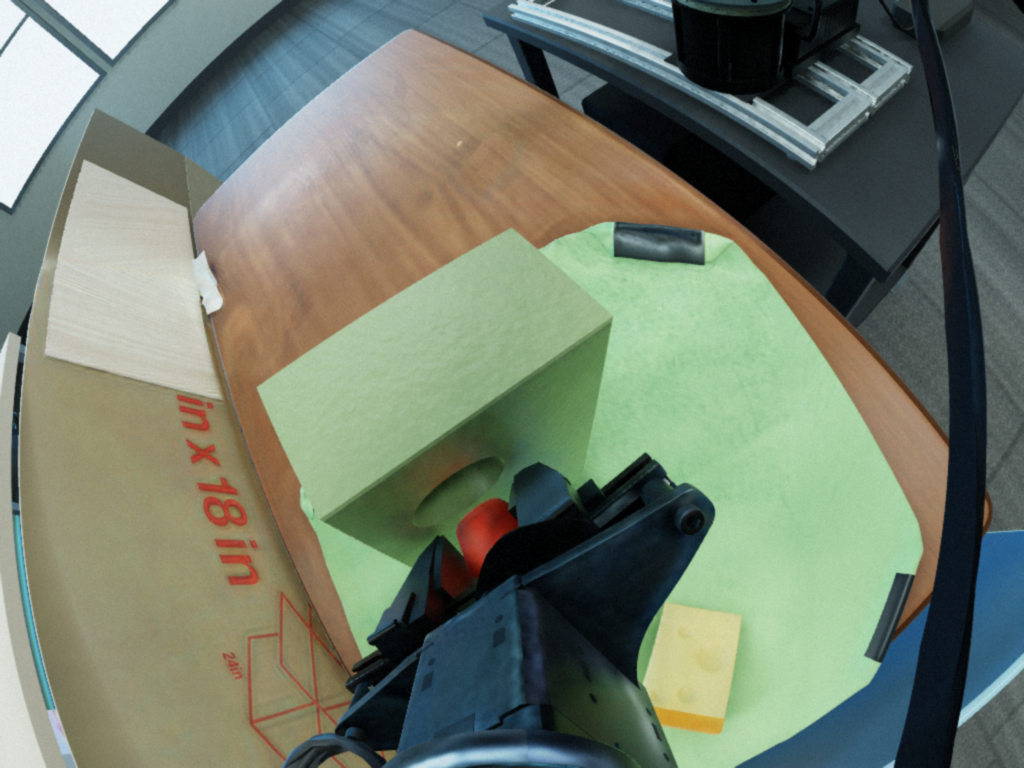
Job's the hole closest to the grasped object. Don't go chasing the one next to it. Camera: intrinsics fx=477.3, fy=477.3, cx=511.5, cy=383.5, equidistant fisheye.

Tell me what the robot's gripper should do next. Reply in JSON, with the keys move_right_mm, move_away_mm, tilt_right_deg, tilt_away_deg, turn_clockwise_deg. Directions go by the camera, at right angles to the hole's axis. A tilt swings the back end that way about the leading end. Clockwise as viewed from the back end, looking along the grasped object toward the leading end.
{"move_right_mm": -0.4, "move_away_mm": -9.6, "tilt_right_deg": -1, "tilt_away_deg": -14, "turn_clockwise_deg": 0}

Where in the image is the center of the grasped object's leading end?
(472, 509)

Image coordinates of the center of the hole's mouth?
(459, 493)

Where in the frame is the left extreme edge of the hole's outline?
(415, 525)

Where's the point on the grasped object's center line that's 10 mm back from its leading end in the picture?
(493, 534)

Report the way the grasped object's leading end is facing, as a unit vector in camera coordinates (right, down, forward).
[-0.62, -0.76, 0.20]

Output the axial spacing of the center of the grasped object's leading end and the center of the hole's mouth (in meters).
0.003 m

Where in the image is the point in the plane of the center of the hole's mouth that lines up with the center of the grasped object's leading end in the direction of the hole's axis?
(467, 501)
